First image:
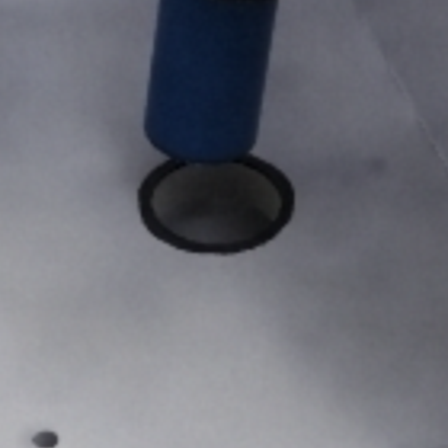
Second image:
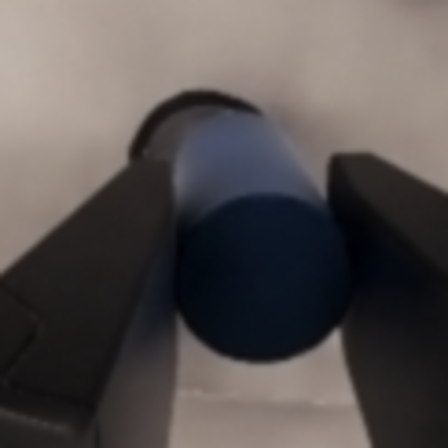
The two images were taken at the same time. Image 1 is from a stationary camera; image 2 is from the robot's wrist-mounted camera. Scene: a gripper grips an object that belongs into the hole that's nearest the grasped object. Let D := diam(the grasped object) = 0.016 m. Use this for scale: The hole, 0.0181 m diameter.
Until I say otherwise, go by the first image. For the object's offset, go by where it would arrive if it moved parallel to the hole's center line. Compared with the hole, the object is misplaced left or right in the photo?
Left

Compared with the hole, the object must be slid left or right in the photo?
Right

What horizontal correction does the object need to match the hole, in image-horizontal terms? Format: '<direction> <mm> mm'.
right 2.4 mm

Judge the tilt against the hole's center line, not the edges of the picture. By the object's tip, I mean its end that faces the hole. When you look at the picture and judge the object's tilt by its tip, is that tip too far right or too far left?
The tip is too far left.

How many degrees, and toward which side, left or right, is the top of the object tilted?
5 degrees, right

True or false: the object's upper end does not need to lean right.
true

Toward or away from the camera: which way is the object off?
Away from the camera

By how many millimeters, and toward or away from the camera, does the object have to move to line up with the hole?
3.0 mm toward the camera.

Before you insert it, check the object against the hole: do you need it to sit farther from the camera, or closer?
Closer

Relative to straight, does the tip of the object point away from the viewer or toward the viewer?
toward

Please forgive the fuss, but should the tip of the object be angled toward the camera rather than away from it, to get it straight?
No

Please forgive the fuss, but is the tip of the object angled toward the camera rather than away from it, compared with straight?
Yes
